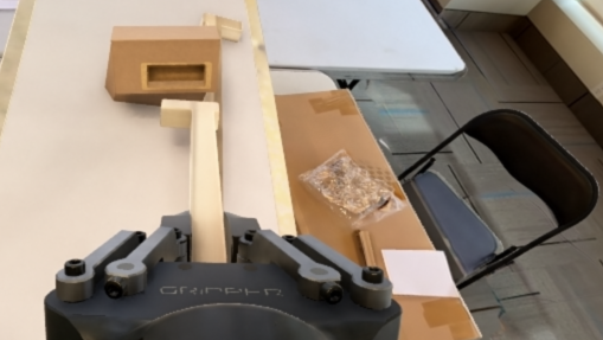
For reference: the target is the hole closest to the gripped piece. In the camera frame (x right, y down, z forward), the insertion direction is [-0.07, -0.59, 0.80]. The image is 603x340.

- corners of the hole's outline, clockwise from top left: [146, 65], [206, 64], [205, 86], [147, 87]
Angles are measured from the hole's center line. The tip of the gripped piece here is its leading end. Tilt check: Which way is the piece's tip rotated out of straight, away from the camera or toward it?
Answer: The tip is rotated 4° away from the camera.
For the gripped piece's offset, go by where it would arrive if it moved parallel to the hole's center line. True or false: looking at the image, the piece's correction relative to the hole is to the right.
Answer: False
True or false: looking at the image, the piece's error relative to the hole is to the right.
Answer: True
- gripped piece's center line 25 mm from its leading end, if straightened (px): [192, 126]
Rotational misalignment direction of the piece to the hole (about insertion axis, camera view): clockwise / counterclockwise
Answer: clockwise
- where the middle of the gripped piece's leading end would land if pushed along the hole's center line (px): [188, 101]
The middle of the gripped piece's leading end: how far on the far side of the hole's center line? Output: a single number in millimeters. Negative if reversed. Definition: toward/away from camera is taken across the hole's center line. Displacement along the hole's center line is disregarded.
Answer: 22.2
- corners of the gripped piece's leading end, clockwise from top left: [162, 98], [218, 102], [216, 121], [161, 118]
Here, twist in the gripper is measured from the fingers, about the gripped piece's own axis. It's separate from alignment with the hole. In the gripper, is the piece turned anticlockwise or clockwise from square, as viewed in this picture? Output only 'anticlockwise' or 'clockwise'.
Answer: clockwise
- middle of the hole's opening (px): [176, 76]
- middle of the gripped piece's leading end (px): [189, 110]
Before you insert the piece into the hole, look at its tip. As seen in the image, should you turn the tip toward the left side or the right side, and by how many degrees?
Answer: The left side, 4 degrees
